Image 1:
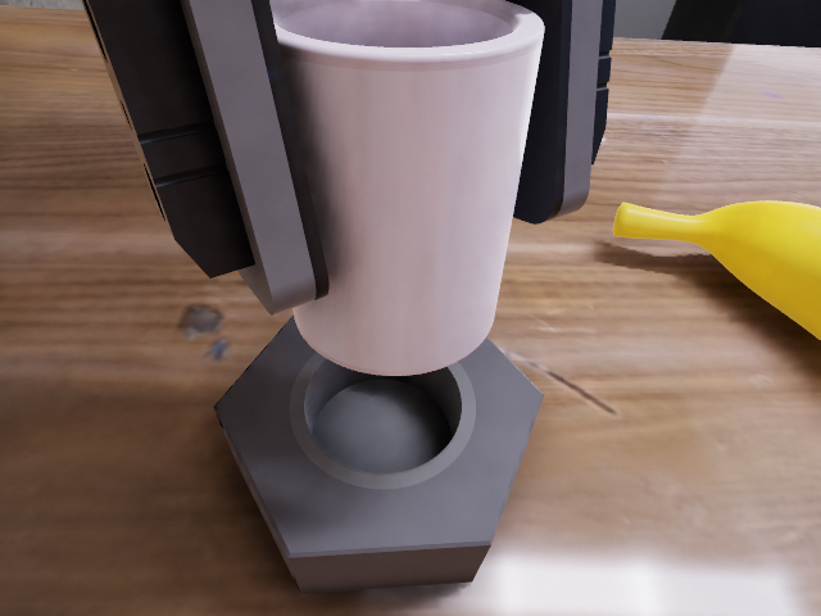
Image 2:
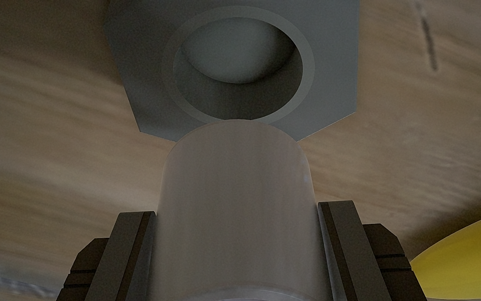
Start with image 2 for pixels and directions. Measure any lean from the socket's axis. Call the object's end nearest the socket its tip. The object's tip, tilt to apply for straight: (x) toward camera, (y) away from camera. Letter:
x

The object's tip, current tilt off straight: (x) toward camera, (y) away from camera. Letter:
y

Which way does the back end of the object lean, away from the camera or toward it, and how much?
Toward the camera, 7 degrees.

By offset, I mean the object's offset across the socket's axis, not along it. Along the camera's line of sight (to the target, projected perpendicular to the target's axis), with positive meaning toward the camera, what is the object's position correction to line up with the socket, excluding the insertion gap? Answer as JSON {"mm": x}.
{"mm": 3}
